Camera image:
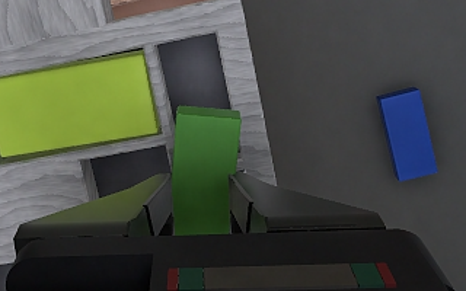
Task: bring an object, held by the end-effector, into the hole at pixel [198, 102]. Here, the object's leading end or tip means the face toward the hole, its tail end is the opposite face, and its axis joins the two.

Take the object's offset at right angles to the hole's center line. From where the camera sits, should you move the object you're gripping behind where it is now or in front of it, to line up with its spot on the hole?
In front

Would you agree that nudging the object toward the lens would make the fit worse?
No

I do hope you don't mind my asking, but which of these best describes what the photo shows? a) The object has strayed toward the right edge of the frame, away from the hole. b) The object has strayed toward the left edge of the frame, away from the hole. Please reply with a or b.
a

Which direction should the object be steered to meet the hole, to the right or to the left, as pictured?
It should be steered to the left.

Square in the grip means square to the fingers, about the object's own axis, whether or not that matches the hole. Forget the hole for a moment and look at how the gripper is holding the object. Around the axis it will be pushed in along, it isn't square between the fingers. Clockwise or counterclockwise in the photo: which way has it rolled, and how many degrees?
clockwise, 7 degrees

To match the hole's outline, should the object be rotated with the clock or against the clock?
against

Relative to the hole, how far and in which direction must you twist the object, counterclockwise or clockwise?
Twist it 16° counterclockwise.

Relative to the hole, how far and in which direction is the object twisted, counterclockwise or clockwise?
It's twisted 16° clockwise.

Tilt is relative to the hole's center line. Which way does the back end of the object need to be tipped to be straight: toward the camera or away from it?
The back end needs to be tipped toward the camera.

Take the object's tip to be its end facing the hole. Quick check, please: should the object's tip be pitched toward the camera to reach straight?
No
